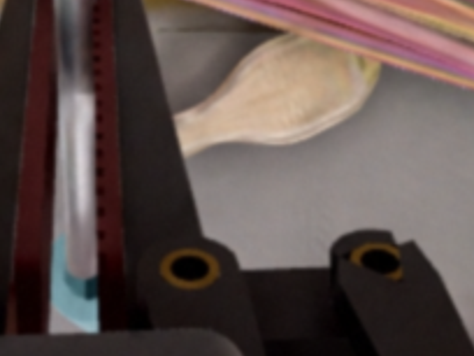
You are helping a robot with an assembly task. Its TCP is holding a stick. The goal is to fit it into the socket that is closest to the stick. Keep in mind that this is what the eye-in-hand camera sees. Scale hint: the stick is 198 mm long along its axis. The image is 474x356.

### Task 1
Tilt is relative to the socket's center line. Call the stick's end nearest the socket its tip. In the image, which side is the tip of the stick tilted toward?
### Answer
Left
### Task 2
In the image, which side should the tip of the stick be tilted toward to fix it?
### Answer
Right
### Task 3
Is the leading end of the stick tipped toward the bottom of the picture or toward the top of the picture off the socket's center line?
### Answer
down
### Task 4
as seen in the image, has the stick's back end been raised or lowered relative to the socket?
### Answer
it's been raised.
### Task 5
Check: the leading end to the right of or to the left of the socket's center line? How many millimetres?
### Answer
0 mm
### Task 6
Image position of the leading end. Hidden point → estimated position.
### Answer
(83, 264)
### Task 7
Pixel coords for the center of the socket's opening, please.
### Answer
(90, 271)
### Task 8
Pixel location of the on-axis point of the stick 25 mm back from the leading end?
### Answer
(81, 191)
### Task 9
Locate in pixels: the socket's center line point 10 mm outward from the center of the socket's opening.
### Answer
(81, 263)
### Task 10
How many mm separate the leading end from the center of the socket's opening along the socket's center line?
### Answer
Can't tell exactly when looking along the axis: about 1 to 29 mm. A side view would help.
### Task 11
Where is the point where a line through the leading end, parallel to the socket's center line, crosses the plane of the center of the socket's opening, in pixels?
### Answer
(91, 272)
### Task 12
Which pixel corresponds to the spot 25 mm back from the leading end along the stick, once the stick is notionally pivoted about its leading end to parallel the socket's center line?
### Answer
(59, 241)
